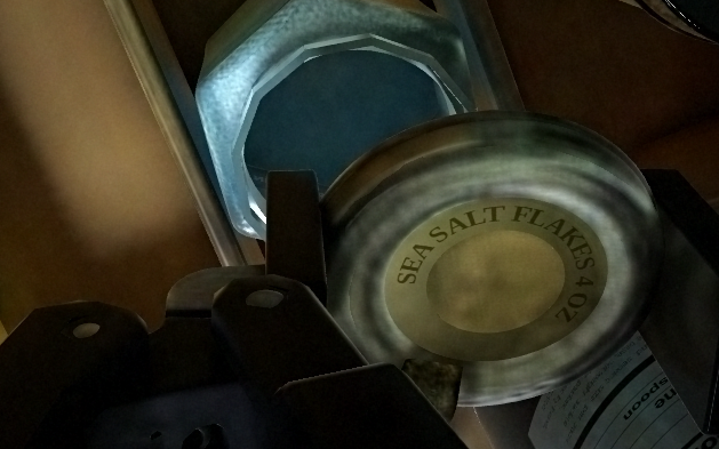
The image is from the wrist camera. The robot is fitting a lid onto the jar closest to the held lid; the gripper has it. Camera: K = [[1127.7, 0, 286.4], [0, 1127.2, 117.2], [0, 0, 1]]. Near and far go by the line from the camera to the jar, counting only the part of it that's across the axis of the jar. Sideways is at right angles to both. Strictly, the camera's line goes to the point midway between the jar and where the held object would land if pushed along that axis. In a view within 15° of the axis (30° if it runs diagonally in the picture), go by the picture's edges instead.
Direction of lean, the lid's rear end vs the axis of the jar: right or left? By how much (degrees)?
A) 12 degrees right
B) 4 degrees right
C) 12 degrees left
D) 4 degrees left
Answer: C

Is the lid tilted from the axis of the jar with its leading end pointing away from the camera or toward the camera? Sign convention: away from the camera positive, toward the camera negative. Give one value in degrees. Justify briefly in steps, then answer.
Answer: Leading end at (478, 254)
10 mm back along its center line: (491, 303)
If it were straight, that would be at (496, 280)
The difference has a component of 20.5 px away from the camera
At about 6.87 px/mm, that's 20.5 / 6.87 = 3.0 mm
Its rear end leans asin(3.0 / 10) = 17° that way, so its leading end points toward the camera
Answer: -17

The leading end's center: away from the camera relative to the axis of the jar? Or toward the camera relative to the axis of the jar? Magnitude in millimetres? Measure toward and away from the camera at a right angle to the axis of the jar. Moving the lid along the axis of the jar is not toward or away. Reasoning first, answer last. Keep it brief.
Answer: Leading end at (478, 254), jar at (359, 163)
Gap along the axis ≈ 31.9 mm
Pushed straight on, it lands at (435, 188)
Its miss has a component of 58.7 px away from the camera
Scale that way ≈ 5.64 px/mm
Offset = 58.7 / 5.64 = 10.4 mm
Answer: 10.4 mm away

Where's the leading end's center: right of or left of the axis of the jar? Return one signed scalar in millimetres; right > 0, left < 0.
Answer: 8.9
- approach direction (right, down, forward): [-0.07, -0.23, 0.97]
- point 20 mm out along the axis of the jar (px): (376, 200)
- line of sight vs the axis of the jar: 17 degrees
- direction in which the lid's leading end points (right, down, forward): [-0.03, -0.57, 0.82]
